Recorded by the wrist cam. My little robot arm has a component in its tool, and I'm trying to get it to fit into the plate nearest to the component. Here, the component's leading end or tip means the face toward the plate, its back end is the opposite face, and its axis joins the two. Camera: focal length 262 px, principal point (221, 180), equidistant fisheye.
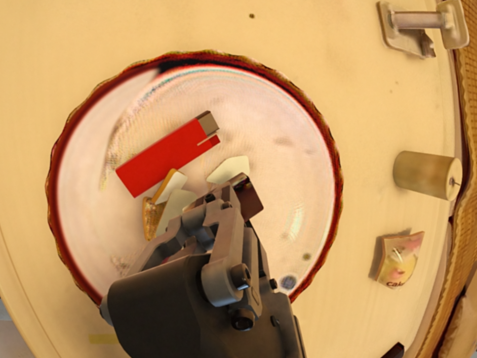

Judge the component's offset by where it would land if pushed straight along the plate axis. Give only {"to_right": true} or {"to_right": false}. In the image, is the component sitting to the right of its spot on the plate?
{"to_right": true}
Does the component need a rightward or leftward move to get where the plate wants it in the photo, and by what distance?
Leftward, 5.6 mm
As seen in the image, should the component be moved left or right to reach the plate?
Left
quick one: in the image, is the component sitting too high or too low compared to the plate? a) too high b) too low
a
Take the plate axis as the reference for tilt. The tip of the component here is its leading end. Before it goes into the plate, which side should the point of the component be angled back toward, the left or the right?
It should be angled back toward the left.
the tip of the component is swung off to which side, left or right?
right
